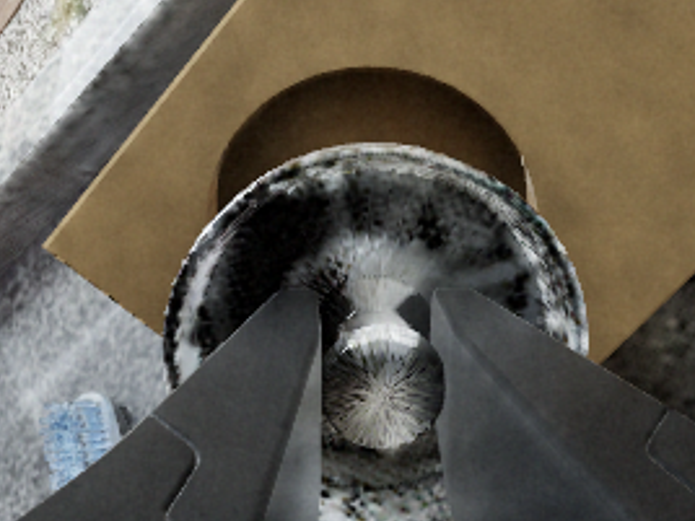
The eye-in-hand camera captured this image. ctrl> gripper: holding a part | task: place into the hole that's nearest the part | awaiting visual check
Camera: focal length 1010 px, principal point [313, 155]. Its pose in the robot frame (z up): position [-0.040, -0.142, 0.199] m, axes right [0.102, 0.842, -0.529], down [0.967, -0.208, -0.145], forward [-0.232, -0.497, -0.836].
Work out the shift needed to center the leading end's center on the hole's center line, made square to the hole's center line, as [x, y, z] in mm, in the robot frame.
[-0.2, -0.2, 0.2]

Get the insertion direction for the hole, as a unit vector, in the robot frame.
[-0.48, -0.37, -0.79]

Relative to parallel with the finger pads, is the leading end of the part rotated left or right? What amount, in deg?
0°

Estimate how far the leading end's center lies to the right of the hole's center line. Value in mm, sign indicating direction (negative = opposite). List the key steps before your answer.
Leading end at [370, 323], hole at [369, 229]
Gap along the axis ≈ 30.0 mm
Pushed straight in, it lands at [372, 230]
Its miss has a component of 2.1 px right
Scale that way ≈ 7.12 px/mm
Offset = 2.1 / 7.12 = 0.3 mm
=> 0.3

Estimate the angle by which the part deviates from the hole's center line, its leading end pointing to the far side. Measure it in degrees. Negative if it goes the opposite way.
2
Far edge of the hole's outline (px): [366, 378]
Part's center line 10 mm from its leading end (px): [377, 364]
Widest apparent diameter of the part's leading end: 380 px
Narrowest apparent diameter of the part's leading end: 349 px
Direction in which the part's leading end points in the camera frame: [-0.02, -0.25, 0.97]
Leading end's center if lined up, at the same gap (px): [367, 322]
